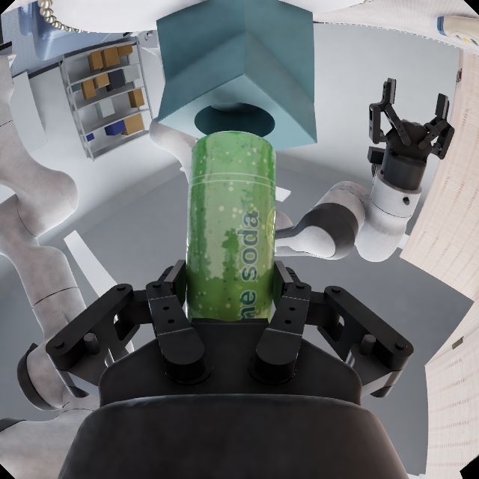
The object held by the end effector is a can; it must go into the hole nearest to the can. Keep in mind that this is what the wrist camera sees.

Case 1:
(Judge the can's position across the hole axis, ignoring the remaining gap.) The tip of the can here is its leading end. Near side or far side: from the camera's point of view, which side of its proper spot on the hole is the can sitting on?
Near side
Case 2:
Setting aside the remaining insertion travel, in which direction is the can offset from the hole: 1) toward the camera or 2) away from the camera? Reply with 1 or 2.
1
